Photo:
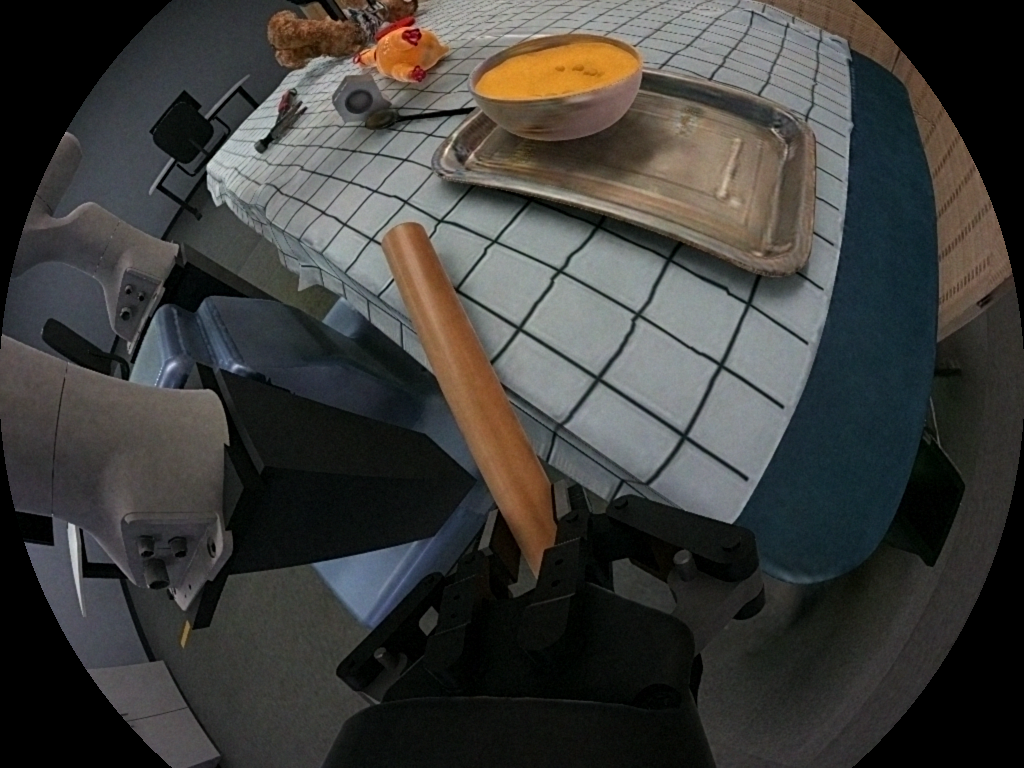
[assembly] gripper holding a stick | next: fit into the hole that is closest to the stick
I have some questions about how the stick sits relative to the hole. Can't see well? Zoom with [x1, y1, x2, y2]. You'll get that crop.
[150, 30, 580, 460]
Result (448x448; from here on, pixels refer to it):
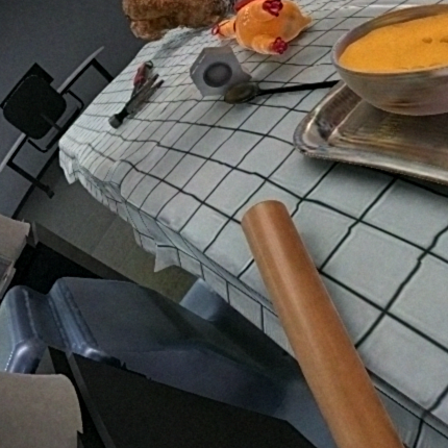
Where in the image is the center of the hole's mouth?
(217, 74)
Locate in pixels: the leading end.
(263, 216)
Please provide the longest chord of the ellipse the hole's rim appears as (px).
30 px
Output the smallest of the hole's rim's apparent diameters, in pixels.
25 px
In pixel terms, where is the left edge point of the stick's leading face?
(240, 225)
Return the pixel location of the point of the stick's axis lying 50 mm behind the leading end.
(295, 287)
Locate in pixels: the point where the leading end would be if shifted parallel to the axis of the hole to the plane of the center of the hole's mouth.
(221, 82)
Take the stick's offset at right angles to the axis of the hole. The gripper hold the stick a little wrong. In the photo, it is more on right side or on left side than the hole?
Right side
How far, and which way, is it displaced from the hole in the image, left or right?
1.7 mm right
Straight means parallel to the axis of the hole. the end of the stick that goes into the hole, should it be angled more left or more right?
right
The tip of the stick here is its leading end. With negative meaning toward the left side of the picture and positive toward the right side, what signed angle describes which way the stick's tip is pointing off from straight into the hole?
-4°
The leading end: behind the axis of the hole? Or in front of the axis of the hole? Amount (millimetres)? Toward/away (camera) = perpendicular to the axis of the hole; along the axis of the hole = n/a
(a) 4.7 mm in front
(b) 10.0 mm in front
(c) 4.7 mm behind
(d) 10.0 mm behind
d
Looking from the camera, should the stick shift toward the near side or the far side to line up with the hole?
Near side
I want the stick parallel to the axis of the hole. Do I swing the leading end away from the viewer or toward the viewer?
Away
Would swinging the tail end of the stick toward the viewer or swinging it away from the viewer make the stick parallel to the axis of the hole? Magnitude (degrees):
Toward, 12°
